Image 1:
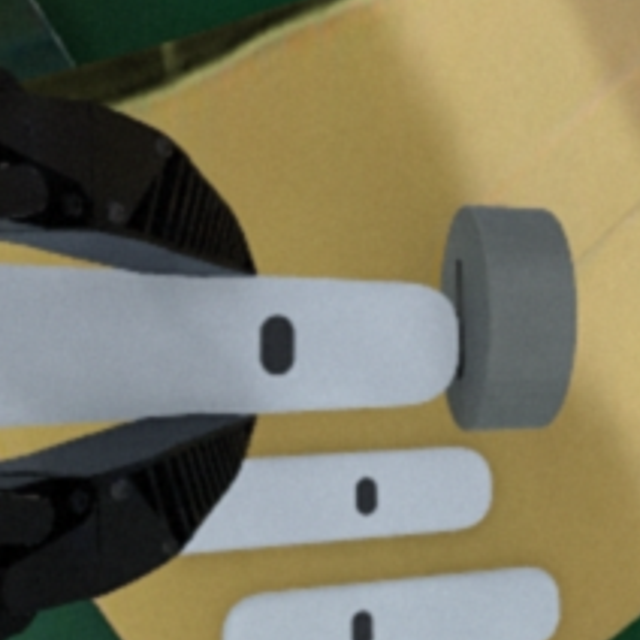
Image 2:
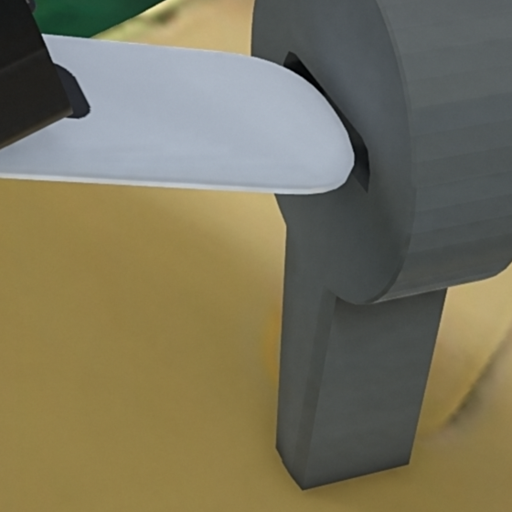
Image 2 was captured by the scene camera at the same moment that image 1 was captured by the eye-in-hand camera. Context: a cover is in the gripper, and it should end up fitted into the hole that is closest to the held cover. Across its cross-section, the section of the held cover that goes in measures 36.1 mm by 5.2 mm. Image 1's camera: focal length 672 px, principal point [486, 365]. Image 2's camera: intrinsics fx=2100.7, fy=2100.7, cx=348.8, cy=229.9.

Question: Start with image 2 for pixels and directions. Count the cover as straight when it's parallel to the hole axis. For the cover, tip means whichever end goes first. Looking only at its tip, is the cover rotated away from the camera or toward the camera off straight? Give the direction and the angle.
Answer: Away from the camera, 10°

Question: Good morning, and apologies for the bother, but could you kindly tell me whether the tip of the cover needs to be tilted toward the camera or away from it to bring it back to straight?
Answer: Toward

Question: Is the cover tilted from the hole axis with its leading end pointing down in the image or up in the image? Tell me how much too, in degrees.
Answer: Down, 12°

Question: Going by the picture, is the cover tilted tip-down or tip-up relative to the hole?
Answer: tip-down

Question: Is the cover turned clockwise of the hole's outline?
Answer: Yes.

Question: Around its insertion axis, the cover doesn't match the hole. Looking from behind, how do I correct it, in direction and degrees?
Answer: Counter-clockwise by 6°

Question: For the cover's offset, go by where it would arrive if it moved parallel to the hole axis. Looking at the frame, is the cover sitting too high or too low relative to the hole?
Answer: Too low

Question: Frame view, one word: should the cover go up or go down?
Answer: up

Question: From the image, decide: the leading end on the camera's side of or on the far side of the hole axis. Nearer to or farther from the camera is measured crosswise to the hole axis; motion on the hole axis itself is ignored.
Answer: Camera's side

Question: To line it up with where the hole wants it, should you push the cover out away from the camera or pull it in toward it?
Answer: Push out
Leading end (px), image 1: [458, 344]
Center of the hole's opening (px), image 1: [459, 319]
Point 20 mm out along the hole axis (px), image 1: [400, 318]
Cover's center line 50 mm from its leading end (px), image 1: [306, 344]
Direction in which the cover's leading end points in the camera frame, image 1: [0.86, -0.02, 0.51]
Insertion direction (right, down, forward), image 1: [0.97, -0.01, 0.26]
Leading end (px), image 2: [338, 125]
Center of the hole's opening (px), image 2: [325, 115]
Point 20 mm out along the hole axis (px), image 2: [229, 131]
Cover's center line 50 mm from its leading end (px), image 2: [99, 106]
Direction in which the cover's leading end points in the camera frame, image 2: [0.84, 0.04, 0.54]
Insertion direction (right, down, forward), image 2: [0.90, -0.17, 0.40]
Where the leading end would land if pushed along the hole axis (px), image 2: [345, 123]
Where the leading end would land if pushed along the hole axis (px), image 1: [462, 344]

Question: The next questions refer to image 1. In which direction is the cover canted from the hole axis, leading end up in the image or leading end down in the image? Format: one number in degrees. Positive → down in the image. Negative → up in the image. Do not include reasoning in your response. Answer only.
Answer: 0
